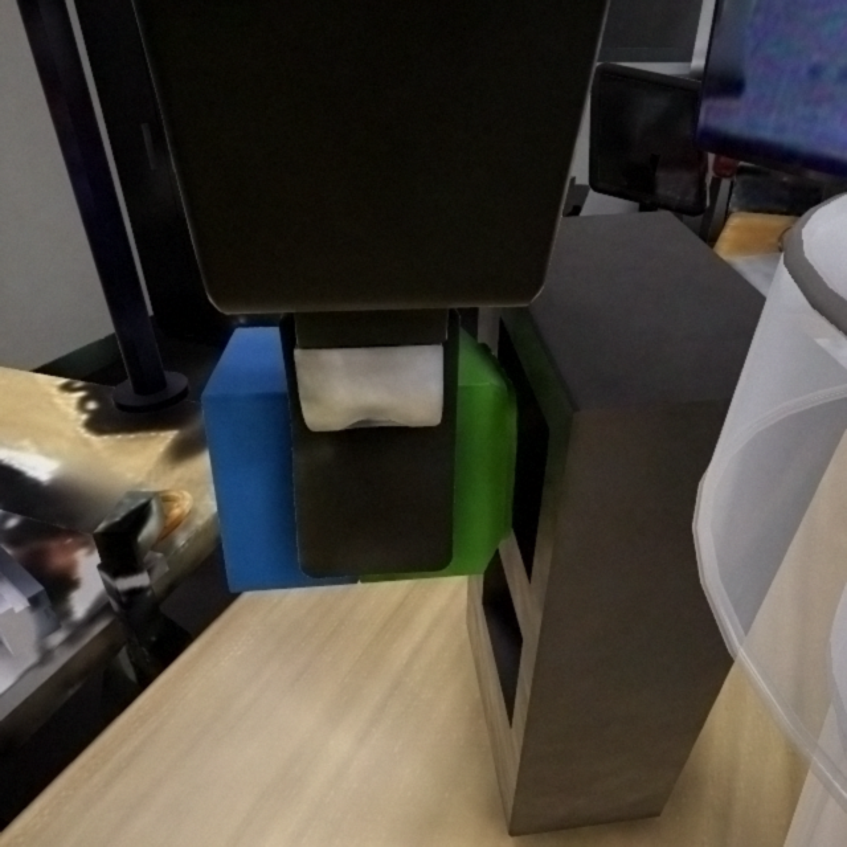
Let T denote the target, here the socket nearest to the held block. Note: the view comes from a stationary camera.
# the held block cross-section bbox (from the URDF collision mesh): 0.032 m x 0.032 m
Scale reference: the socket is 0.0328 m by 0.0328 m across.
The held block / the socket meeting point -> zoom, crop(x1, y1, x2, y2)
crop(150, 230, 650, 730)
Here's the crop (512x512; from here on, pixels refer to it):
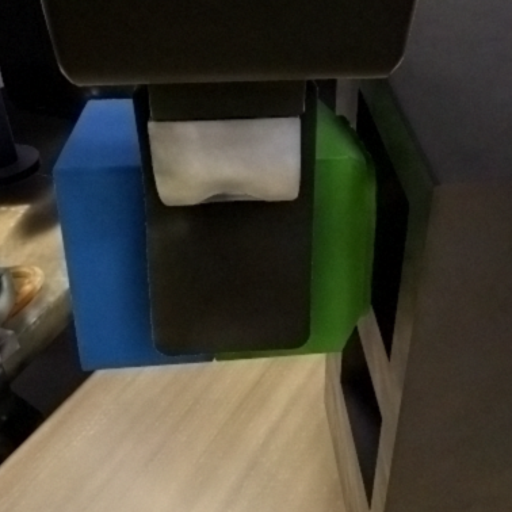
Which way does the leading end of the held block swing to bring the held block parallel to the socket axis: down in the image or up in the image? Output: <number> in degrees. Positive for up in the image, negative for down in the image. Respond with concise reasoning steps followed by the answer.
Leading end at (355, 211)
30 mm back along its center line: (171, 220)
If it were straight, that would be at (171, 227)
The difference has a component of 7.0 px up in the image
At about 6.24 px/mm, that's 7.0 / 6.24 = 1.1 mm
Its back end leans asin(1.1 / 30) = 2° that way, so its leading end points down in the image
Answer: +2
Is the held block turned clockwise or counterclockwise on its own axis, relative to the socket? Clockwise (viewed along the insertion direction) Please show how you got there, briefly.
Across its leading end, its midline runs from (352, 282) to (359, 134)
Matched to the socket, that would run from (348, 270) to (363, 143)
So it's rolled about 14° counterclockwise
Answer: Counterclockwise
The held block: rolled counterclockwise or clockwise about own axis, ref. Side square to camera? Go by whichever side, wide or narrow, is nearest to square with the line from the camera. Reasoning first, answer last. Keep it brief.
Across its leading end, its midline runs from (352, 282) to (359, 134)
Square to the camera, that would run from (359, 293) to (351, 130)
So it's rolled about 26° clockwise
Answer: Clockwise
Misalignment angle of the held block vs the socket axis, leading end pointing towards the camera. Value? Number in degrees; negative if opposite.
-1
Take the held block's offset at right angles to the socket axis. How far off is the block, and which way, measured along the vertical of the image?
1.8 mm toward the top
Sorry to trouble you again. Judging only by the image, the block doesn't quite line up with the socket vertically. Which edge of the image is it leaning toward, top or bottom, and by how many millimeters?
Top, 1.8 mm
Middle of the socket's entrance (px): (373, 221)
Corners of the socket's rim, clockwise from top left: (358, 85), (410, 205), (389, 364), (349, 232)
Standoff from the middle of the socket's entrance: 3.0 mm
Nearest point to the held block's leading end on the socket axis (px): (356, 223)
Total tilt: 2 deg
